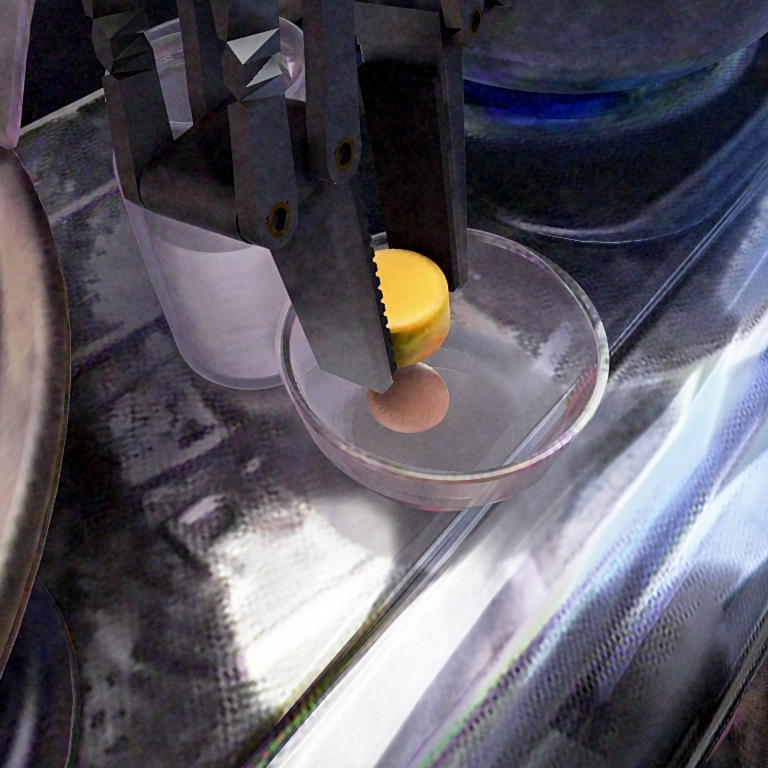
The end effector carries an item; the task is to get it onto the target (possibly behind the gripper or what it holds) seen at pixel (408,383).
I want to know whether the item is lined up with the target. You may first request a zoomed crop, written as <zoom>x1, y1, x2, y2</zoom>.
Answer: <zoom>330, 250, 530, 450</zoom>
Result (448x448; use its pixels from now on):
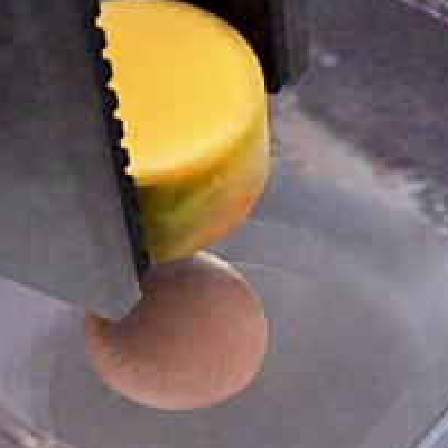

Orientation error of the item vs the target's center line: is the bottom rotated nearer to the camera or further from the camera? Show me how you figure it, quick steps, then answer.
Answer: If it were straight, the item would be seen about 41° from end-on
It's seen about 43° from end-on
Its rear end leans 43 - 41 = 2° further from the camera, so its bottom points nearer to the camera
=> Nearer

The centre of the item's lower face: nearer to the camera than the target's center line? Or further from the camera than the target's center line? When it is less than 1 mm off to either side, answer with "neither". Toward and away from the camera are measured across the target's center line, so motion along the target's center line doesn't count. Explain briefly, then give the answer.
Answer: Bottom at x=142, y=167, target at x=175, y=300
Gap along the axis ≈ 22.7 mm
Pushed straight on, it lands at x=141, y=278
Its miss has a component of 20.8 px further from the camera
Scale that way ≈ 6.0 px/mm
Offset = 20.8 / 6.0 = 3.5 mm
=> Further

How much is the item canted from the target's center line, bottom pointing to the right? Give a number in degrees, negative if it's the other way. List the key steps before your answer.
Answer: Bottom at x=142, y=167
10 mm back along its center line: x=136, y=110
If it were straight, that would be at x=142, y=112
The difference has a component of 6.0 px to the left
At about 8.43 px/mm, that's 6.0 / 8.43 = 0.7 mm
Its rear end leans asin(0.7 / 10) = 4° that way, so its bottom points to the right
=> +4

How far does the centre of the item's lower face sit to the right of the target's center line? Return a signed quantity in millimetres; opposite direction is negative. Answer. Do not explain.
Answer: -4.6

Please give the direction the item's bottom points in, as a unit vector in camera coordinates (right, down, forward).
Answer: [0.07, 0.62, 0.78]
